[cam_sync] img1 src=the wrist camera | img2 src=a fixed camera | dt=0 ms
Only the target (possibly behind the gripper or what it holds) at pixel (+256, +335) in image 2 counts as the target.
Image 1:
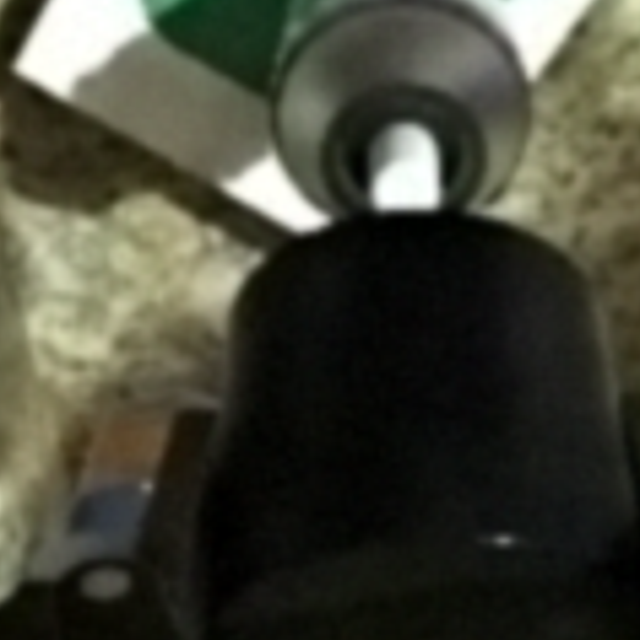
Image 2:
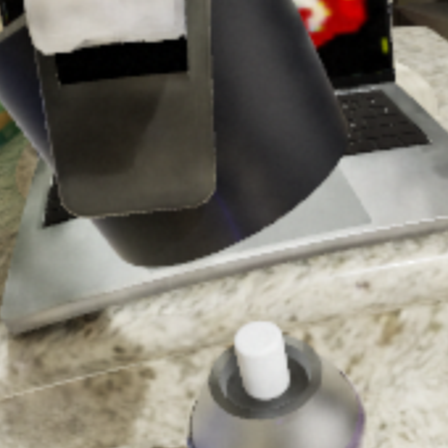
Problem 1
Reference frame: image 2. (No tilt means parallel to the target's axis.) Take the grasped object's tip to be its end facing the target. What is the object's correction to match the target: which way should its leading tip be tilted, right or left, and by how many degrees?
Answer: Left, 17 degrees
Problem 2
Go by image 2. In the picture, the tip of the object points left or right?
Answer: right
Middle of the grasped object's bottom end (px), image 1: (415, 339)
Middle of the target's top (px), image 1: (405, 195)
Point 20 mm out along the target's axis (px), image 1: (407, 253)
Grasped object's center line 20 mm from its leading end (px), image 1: (420, 460)
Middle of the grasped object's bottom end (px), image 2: (224, 175)
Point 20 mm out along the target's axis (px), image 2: (243, 270)
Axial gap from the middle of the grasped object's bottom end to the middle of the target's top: 44.4 mm
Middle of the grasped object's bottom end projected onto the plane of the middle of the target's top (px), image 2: (256, 336)
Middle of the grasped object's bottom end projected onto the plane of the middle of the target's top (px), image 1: (407, 196)
